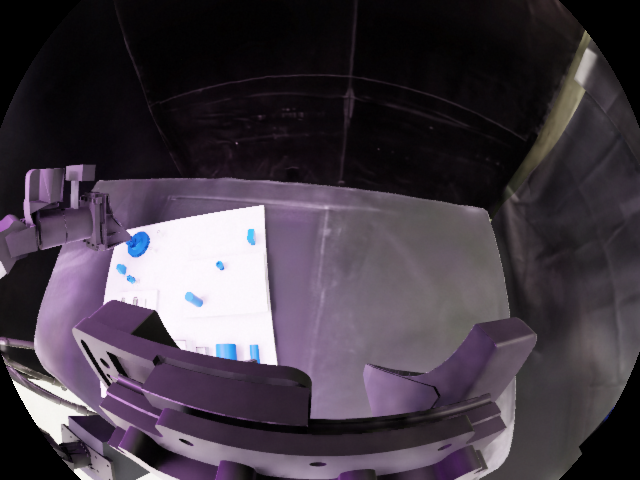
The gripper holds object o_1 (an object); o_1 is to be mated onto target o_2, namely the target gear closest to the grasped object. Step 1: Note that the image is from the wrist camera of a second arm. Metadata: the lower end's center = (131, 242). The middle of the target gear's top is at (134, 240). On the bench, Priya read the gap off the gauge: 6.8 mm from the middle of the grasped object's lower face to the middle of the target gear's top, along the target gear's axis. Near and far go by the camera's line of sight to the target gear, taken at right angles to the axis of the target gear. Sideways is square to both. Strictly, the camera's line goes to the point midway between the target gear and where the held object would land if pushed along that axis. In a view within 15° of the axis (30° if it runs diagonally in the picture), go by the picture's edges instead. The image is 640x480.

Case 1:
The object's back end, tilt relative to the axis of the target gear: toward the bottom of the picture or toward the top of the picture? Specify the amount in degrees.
Unclear from this view: somewhere between 29° up and 2° down. I'd look again from closer, or from another side.

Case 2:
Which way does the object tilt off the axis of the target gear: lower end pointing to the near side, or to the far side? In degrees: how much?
Can't tell exactly from this view: somewhere between 17° to the near side and 14° to the far side. A closer look or another angle would help.

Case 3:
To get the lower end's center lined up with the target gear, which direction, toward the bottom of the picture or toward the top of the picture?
Up
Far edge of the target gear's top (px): (131, 237)
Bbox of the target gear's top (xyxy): [129, 234, 140, 247]
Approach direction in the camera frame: [-0.02, 0.50, 0.87]
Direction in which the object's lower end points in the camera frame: [-0.02, 0.54, 0.84]
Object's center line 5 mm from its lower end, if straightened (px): (129, 241)
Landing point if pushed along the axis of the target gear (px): (133, 243)
